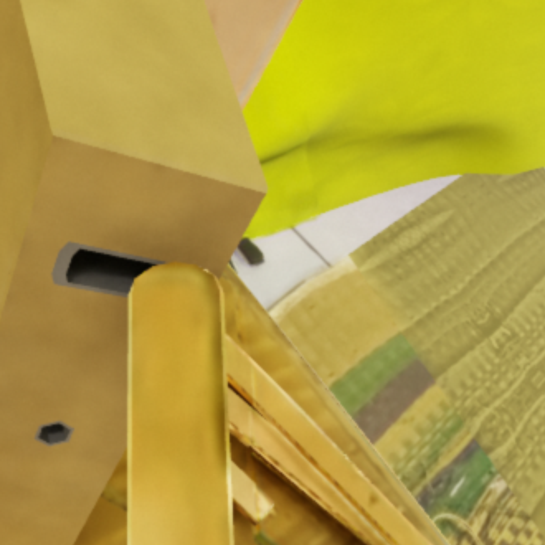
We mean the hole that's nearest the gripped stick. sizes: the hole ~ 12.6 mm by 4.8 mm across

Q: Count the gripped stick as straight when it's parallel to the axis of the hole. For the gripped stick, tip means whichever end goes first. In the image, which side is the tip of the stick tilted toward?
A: Right
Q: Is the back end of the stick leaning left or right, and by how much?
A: Left, 12°
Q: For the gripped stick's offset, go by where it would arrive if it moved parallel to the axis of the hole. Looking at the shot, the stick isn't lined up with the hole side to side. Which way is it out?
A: Right
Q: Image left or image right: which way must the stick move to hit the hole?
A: Image left
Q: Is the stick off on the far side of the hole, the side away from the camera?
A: No
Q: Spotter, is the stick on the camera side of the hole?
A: Yes
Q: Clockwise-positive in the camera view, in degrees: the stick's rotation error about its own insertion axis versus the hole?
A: -26°
